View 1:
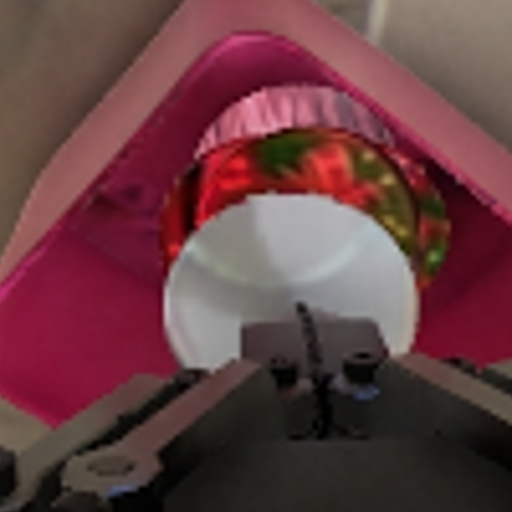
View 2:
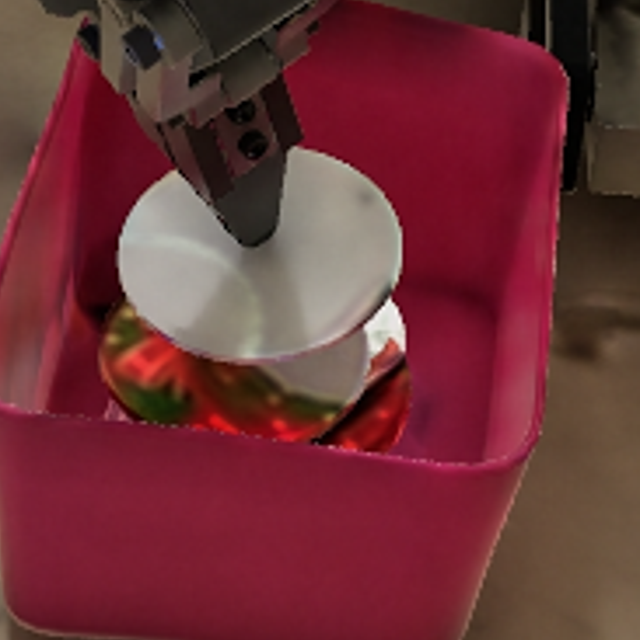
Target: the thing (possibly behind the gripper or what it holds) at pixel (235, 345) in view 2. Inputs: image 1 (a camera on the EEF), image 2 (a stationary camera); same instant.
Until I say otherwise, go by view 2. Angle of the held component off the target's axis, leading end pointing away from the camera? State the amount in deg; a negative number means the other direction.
6
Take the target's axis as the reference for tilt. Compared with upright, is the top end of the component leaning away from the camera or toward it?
toward
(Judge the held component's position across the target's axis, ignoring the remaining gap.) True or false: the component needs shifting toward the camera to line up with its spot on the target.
False
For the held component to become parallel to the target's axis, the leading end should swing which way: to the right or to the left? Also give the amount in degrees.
left, 5 degrees
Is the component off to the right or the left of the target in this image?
The right
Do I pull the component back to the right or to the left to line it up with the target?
left
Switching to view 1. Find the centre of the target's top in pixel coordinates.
(308, 231)
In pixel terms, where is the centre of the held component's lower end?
(289, 308)
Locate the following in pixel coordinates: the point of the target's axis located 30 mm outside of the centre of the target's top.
(322, 308)
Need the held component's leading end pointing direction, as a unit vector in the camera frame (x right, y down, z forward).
[0.02, -0.25, 0.97]
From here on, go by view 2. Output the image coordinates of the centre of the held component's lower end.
(261, 255)
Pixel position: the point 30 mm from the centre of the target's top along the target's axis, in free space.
(241, 233)
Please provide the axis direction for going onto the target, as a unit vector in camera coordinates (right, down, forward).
[-0.10, 0.75, 0.66]
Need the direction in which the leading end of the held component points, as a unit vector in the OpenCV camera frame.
[-0.01, 0.68, 0.73]
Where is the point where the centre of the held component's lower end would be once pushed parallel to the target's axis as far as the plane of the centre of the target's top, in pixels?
(253, 367)
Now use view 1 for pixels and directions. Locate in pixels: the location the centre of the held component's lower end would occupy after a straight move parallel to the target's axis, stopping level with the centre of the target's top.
(279, 231)
